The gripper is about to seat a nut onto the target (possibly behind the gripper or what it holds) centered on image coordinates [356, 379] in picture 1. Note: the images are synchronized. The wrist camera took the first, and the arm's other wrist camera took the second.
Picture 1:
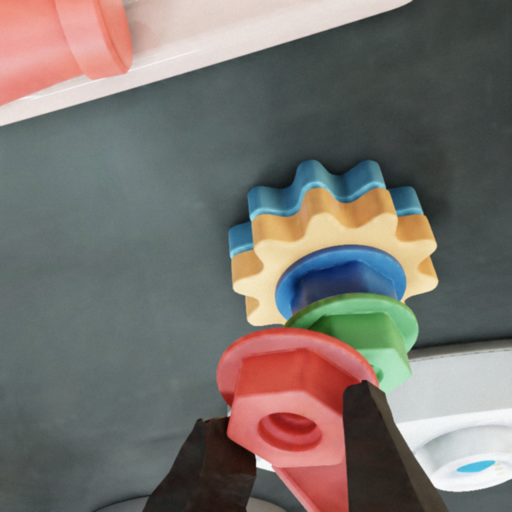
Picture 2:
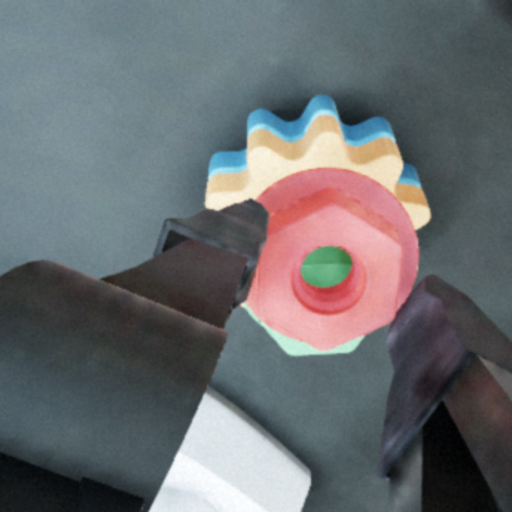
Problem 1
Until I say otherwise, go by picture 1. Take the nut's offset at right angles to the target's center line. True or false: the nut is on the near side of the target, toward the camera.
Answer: True
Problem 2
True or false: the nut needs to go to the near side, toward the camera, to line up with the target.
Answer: False
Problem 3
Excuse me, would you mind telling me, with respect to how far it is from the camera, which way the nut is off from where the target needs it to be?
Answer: Too near the camera
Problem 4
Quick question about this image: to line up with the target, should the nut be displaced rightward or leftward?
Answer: It should be displaced rightward.
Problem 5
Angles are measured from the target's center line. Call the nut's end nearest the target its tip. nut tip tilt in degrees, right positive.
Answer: 12.5
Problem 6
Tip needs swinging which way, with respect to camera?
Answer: Toward the camera.
